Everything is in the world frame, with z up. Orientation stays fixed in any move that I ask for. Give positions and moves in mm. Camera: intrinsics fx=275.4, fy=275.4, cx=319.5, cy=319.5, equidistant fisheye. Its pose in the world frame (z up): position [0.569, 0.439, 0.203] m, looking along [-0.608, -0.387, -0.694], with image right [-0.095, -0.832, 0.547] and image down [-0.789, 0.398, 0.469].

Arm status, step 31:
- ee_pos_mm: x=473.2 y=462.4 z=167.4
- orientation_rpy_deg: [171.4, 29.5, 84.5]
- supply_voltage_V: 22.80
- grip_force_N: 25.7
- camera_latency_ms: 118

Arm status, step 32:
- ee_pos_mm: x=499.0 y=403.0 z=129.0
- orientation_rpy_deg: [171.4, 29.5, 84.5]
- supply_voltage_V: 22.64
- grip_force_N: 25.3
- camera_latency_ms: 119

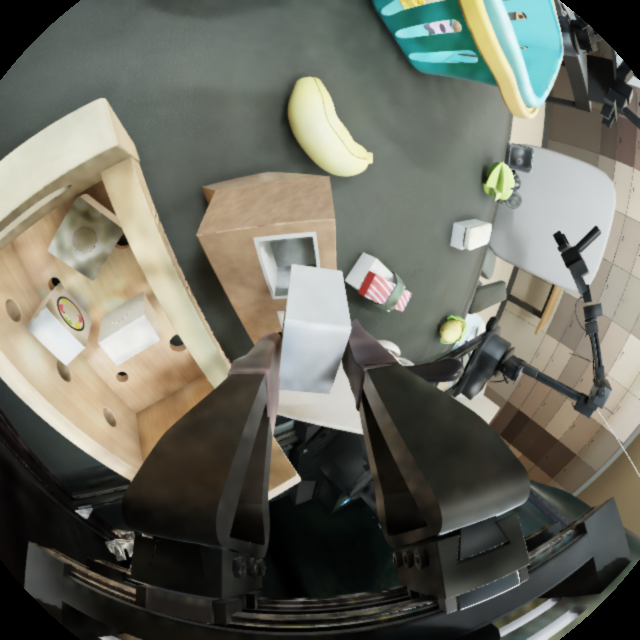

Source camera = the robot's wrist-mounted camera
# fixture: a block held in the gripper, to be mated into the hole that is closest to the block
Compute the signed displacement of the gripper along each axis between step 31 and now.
x=25.8 y=-59.4 z=-38.4

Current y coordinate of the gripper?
403.0

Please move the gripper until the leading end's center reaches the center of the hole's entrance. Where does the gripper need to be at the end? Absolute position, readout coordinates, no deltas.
x=506.9 y=400.9 z=109.2
